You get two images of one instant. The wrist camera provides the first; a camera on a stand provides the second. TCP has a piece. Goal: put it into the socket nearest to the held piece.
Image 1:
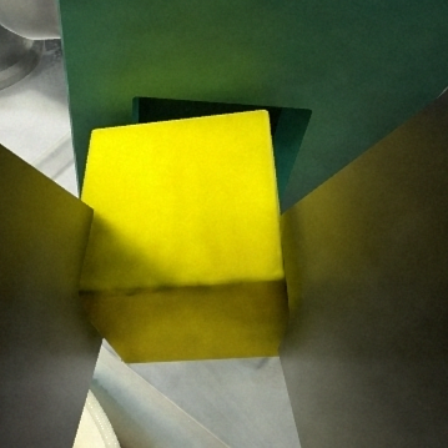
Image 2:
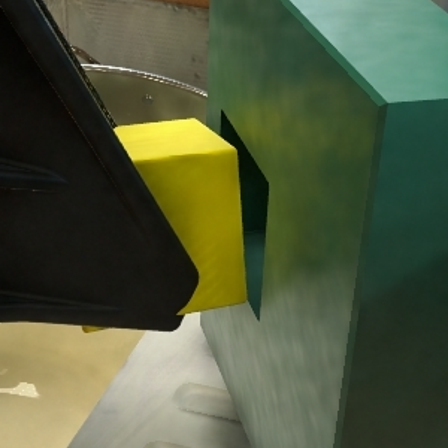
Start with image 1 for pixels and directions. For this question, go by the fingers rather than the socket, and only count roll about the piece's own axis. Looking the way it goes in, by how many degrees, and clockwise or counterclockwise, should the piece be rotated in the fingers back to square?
It should be rotated 10° clockwise back to square.
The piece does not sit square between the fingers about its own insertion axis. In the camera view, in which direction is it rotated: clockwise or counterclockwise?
Counterclockwise
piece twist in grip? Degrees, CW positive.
-10°
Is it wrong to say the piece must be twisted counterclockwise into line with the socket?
Yes
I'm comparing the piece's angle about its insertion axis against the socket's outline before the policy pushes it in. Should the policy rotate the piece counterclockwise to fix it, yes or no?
No.
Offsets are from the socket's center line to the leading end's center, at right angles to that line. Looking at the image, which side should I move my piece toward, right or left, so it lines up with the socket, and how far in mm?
Right, 3.6 mm
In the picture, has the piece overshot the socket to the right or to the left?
It has overshot to the left.
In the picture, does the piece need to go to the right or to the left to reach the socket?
It needs to go to the right.
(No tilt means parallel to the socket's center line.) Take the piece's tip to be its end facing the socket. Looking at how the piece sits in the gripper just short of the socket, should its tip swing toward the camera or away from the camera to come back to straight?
Its tip should swing 2° away from the camera.
